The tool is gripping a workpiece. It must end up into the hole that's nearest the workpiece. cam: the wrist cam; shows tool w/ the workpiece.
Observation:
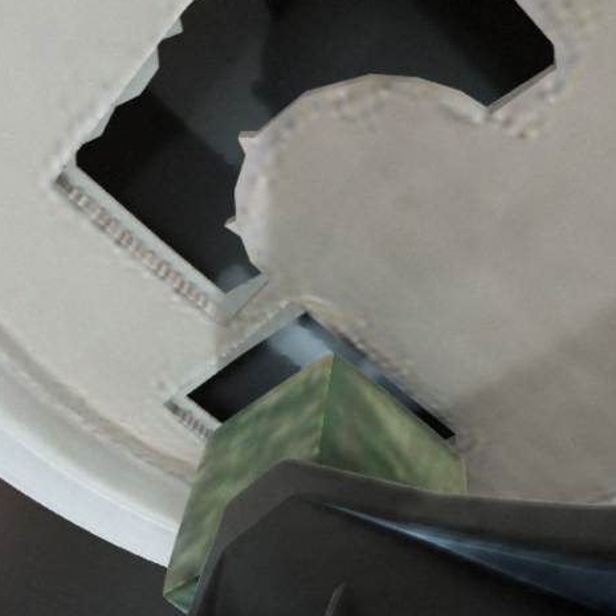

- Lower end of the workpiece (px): [334, 442]
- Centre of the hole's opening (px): [307, 423]
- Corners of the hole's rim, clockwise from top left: [159, 407], [293, 300], [463, 439], [318, 520]
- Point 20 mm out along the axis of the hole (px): [284, 525]
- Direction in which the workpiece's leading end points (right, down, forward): [0.12, -0.60, 0.79]
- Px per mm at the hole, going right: 6.1
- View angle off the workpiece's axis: 49°
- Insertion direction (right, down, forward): [0.16, -0.59, 0.79]
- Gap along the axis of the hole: 4 mm
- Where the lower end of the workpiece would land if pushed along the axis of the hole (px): [338, 423]

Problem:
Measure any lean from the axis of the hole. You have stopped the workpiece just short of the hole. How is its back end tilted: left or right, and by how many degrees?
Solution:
Right, 2°

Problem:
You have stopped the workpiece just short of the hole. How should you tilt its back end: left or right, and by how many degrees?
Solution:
Left, 2°

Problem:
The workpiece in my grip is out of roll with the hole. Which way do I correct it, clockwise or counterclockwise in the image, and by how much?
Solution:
Counterclockwise, by 2°.

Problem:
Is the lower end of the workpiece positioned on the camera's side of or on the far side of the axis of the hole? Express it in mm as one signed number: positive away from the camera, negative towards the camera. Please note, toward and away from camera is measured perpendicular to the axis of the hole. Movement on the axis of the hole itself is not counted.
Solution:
-1

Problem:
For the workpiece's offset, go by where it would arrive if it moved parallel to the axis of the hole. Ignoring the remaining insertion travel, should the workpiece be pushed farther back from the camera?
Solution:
Yes.

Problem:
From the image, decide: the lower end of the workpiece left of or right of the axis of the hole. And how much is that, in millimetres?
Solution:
Right, 5 mm

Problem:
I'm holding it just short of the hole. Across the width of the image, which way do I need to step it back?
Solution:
To the left.

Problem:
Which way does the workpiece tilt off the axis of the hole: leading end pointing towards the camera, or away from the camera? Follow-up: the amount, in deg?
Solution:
0°
